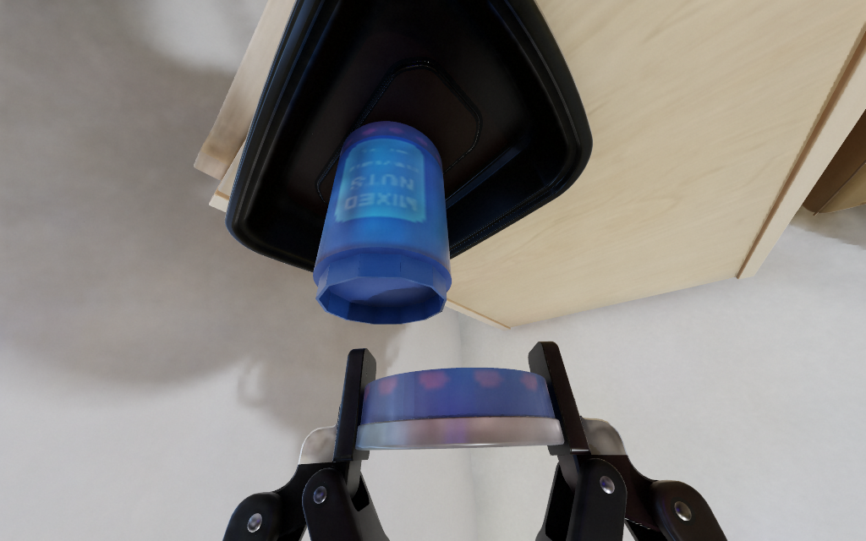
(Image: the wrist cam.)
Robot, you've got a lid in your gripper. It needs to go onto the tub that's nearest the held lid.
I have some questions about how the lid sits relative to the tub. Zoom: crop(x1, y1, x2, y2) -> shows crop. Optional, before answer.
crop(240, 0, 710, 470)
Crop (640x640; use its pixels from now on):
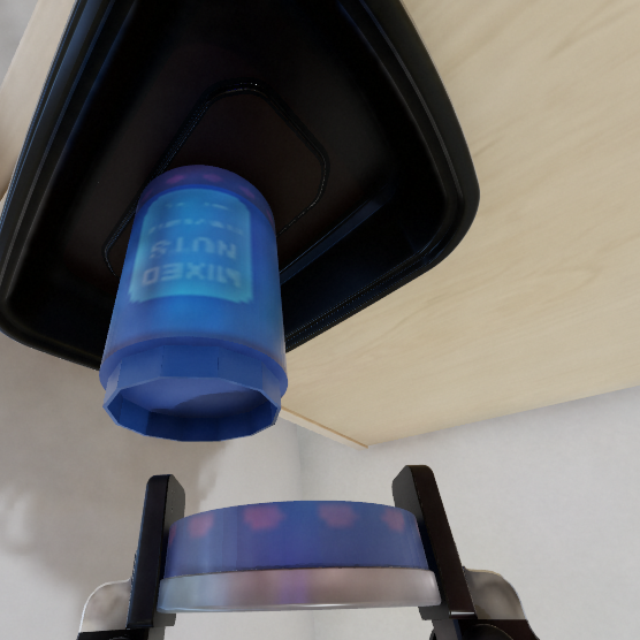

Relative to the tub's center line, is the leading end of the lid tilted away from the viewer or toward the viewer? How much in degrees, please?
away, 5 degrees

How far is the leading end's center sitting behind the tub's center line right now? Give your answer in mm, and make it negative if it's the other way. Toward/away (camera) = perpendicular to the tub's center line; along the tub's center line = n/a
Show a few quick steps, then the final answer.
Leading end at (290, 529), tub at (196, 416)
Gap along the axis ≈ 41.5 mm
Pushed straight on, it lands at (281, 406)
Its miss has a component of 9.7 px toward the viewer
Scale that way ≈ 1.0 px/mm
Offset = 9.7 / 1.0 = 9.7 mm
Answer: -9.7
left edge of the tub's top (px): (108, 418)
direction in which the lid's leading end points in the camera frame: [-0.02, -0.82, 0.57]
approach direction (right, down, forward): [-0.04, -0.87, 0.49]
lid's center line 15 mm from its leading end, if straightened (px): (294, 587)
